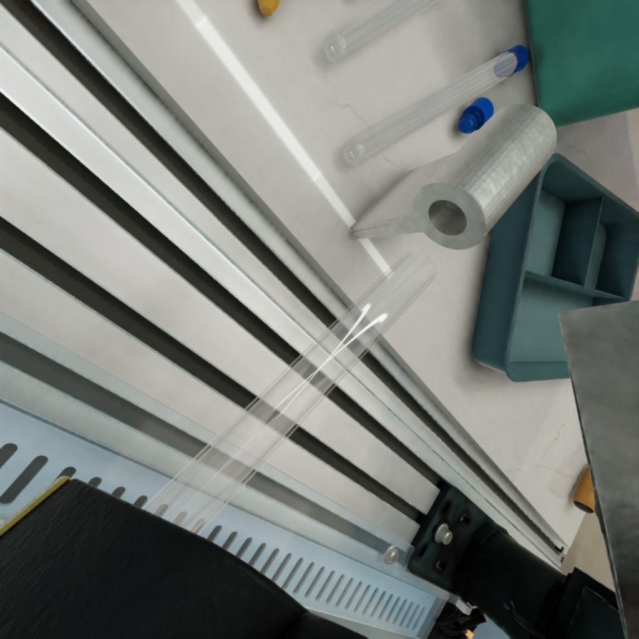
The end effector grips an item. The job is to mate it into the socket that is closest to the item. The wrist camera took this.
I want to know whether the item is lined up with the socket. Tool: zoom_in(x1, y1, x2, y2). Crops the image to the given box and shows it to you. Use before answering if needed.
zoom_in(290, 140, 540, 390)
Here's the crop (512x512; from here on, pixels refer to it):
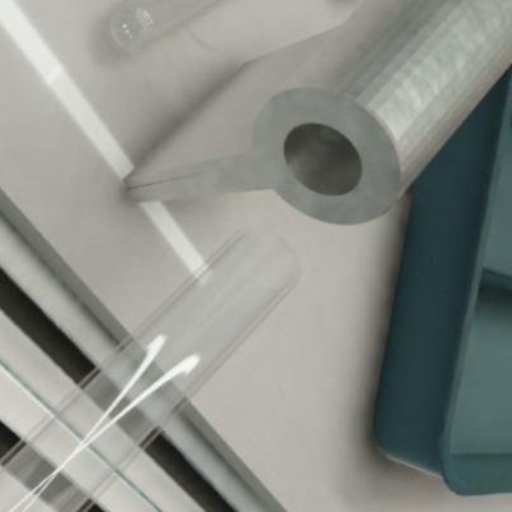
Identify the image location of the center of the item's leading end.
(264, 259)
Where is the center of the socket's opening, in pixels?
(321, 160)
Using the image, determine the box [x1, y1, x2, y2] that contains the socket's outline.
[283, 123, 361, 195]
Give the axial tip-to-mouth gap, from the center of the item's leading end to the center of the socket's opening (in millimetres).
25.8 mm
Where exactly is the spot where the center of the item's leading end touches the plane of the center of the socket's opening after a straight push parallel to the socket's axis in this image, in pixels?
(345, 169)
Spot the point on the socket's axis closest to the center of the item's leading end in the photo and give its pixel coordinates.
(240, 249)
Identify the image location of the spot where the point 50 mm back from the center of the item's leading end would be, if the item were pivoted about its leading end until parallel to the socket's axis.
(73, 474)
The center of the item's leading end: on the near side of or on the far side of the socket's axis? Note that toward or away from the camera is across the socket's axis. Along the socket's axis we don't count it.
Near side
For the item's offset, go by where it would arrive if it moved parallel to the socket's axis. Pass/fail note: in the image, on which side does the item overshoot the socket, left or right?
Right
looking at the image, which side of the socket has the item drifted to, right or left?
right
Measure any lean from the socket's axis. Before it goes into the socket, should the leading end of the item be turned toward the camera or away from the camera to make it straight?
toward
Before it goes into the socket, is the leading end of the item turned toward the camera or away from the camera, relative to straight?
away
